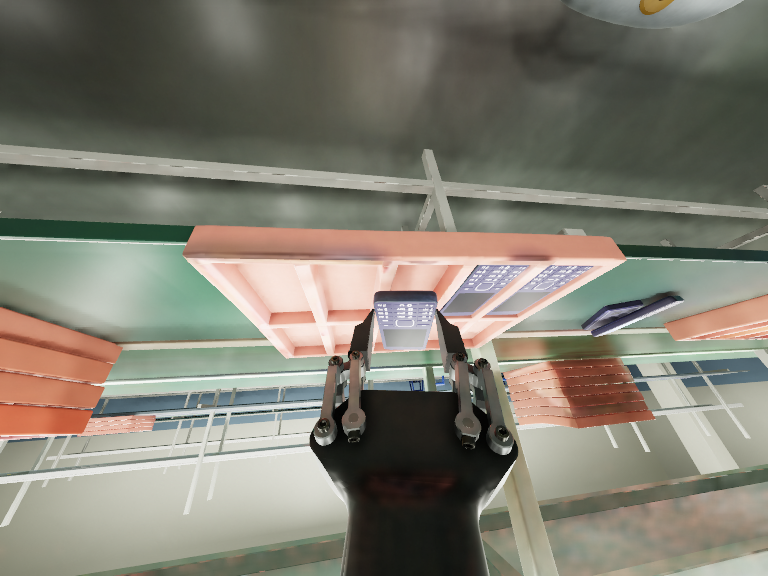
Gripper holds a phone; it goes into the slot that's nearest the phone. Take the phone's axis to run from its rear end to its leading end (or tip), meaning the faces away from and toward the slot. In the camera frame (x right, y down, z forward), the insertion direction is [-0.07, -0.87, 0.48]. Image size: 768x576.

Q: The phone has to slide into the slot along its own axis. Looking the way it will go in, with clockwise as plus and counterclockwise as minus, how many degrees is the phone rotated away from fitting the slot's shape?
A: -11°
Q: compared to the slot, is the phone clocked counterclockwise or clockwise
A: counterclockwise
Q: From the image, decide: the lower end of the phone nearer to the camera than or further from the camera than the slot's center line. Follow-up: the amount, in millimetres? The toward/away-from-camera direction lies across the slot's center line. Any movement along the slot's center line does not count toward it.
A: Can't tell exactly from this view: somewhere between 10.0 mm nearer and 2.0 mm further. A closer look or another angle would help.
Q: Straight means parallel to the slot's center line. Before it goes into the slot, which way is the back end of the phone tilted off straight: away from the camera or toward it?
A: The back end is tilted 4° toward the camera.
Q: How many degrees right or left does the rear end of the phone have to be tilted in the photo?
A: 5° right.
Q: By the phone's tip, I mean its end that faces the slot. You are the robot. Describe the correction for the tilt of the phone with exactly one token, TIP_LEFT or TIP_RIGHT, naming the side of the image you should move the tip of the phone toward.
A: TIP_LEFT
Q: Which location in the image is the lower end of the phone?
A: (404, 320)
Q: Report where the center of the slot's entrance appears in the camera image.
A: (413, 299)
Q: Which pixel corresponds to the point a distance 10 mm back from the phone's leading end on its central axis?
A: (404, 328)
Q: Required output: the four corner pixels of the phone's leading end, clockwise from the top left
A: (375, 289), (434, 288), (423, 340), (385, 339)
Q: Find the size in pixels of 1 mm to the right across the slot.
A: 0.9
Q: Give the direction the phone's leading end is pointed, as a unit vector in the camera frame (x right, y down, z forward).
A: [0.03, -0.85, 0.53]
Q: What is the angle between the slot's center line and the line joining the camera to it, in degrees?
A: 65
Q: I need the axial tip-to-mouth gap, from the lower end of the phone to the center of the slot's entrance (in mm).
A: 25.0
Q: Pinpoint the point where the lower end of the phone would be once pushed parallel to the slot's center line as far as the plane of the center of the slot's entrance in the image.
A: (402, 299)
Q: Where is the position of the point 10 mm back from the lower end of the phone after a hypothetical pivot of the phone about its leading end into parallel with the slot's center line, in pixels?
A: (405, 328)
